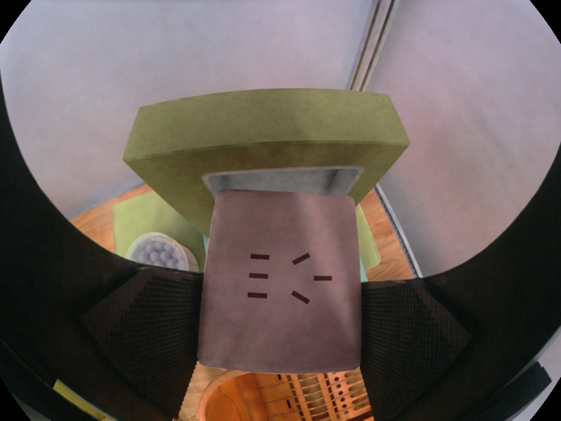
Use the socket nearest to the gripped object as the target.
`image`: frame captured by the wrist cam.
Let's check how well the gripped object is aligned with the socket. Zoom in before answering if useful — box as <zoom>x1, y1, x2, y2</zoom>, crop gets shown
<zoom>130, 80, 410, 360</zoom>
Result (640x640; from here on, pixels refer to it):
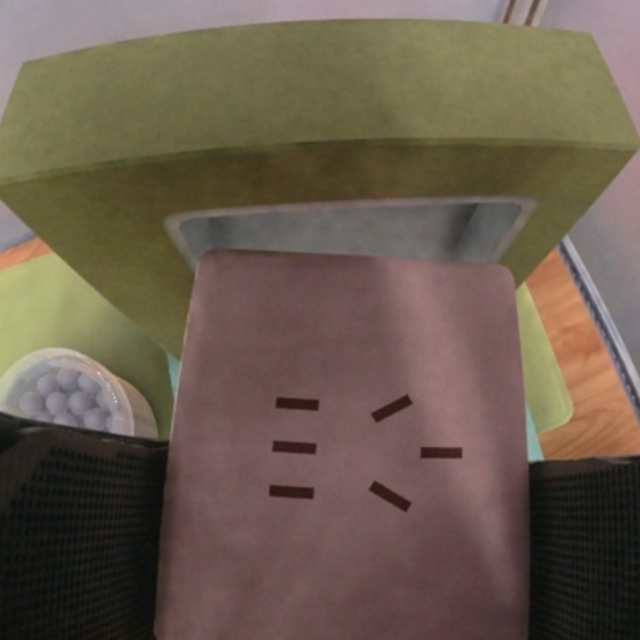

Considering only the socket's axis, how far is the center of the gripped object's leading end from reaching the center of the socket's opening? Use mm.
7.7 mm

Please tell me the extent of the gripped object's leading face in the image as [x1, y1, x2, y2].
[201, 242, 513, 356]

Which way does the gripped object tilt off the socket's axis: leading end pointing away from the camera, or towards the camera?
away

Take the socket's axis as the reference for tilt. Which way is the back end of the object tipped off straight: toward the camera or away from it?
The back end is tipped toward the camera.

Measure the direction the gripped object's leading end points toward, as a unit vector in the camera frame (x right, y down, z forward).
[0.04, -0.90, 0.43]

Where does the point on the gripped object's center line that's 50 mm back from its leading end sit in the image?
(342, 536)

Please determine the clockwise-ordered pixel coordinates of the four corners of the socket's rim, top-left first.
(173, 219), (528, 202), (454, 309), (233, 323)

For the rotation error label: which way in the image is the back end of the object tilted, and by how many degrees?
Left, 6°

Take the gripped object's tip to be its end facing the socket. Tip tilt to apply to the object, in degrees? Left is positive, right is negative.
+6°

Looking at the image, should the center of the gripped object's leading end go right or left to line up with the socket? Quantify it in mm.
right, 0.3 mm

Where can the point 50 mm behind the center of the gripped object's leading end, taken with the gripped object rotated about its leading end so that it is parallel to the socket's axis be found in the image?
(369, 533)

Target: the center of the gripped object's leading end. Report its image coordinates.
(351, 312)

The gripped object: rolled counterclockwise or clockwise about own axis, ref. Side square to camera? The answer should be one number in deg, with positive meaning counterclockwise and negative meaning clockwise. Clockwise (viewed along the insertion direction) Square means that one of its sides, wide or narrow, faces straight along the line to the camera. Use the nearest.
-2

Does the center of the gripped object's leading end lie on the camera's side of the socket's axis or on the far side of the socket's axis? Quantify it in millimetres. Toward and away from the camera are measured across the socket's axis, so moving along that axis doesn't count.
far side, 3.7 mm

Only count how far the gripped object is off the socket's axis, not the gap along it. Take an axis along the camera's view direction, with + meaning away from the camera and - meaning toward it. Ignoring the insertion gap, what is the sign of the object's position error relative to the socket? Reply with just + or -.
+

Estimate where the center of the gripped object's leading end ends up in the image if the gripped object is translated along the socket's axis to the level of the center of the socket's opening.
(348, 281)

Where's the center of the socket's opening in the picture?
(349, 275)
